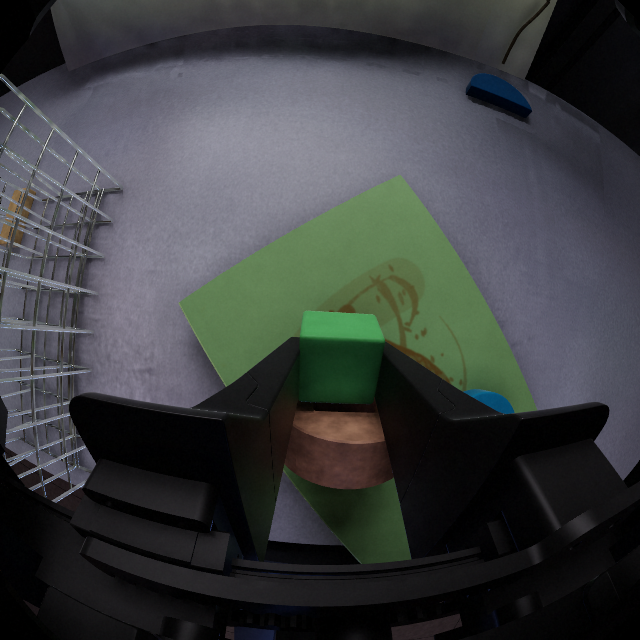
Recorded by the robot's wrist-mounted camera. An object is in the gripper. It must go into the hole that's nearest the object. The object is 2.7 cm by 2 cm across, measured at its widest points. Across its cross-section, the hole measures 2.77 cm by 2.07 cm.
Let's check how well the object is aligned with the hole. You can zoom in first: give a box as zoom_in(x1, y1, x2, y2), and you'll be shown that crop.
zoom_in(250, 270, 430, 450)
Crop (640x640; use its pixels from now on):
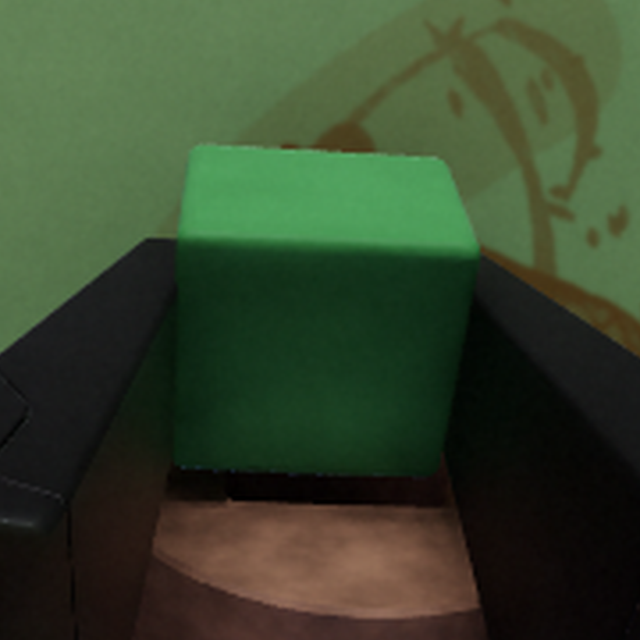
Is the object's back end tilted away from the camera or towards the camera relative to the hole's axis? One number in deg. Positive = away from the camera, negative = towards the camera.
-11
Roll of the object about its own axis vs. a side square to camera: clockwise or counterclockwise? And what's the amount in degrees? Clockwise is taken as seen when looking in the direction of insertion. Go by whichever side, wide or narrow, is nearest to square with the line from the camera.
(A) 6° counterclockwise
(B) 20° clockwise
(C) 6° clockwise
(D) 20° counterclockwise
A
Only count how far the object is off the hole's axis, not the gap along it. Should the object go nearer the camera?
No
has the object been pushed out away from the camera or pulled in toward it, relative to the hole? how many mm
pulled in toward the camera, 3 mm
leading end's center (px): [302, 417]
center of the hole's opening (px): [350, 458]
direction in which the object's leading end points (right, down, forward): [-0.06, 0.91, 0.42]
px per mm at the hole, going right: 8.9
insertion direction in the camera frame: [-0.06, 0.97, 0.24]
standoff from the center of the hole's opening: 6 mm
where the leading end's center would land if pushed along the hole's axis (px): [297, 468]
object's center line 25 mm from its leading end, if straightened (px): [321, 191]
